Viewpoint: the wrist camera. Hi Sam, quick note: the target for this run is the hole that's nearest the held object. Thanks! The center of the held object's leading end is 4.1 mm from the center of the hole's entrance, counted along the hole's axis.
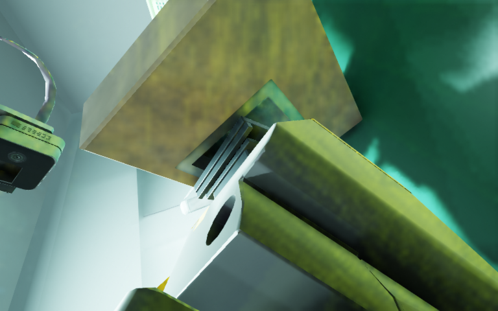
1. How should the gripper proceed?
Swing the held object's rear end 5.4 degrees away from the camera, pivoting on its leading end. Turn it 15.7 degrees clockwise, as seen from its rear end. Move the held object 4.3 mm right and 1.9 mm toward the camera. Then push it straight in.
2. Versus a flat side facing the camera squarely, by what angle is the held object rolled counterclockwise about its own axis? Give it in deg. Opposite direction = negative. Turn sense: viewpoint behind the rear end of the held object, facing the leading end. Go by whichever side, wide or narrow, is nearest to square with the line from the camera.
35.9
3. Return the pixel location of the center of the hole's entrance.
(257, 152)
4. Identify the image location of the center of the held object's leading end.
(253, 164)
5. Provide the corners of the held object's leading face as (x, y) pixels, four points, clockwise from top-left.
(240, 114), (310, 143), (262, 197), (193, 186)
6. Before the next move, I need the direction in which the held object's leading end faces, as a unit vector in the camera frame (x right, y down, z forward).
[-0.33, -0.65, 0.68]
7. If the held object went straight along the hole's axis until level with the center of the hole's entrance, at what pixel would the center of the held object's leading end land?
(250, 158)
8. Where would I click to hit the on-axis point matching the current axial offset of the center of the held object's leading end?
(260, 158)
